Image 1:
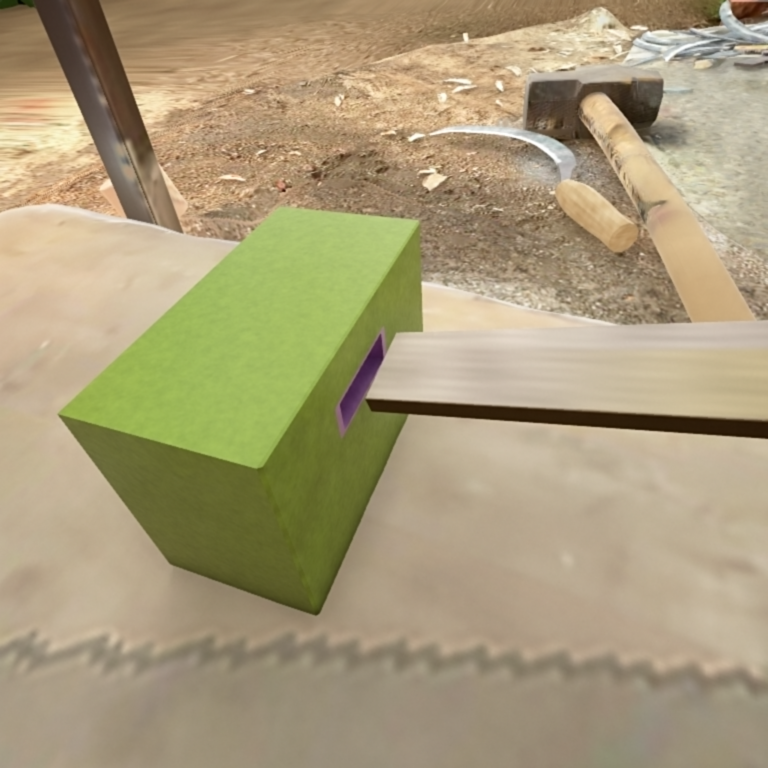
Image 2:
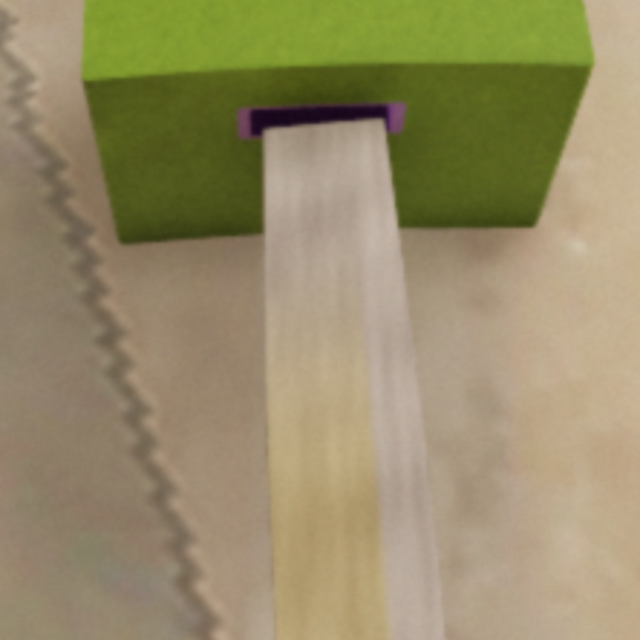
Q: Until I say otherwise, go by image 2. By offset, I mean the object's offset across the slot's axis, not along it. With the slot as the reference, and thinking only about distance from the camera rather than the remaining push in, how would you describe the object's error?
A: Closer to the camera than the target

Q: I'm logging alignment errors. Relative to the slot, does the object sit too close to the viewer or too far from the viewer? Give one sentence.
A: It sits too close to the viewer.

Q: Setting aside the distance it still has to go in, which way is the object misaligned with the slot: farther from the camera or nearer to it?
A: Nearer

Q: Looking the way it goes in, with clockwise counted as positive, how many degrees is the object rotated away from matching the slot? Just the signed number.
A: -5

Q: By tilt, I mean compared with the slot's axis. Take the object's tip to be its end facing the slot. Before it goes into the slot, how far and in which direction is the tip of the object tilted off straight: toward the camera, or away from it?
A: 14° away from the camera

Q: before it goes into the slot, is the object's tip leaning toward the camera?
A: no

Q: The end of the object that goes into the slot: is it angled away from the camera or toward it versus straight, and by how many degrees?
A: Away from the camera, 14°
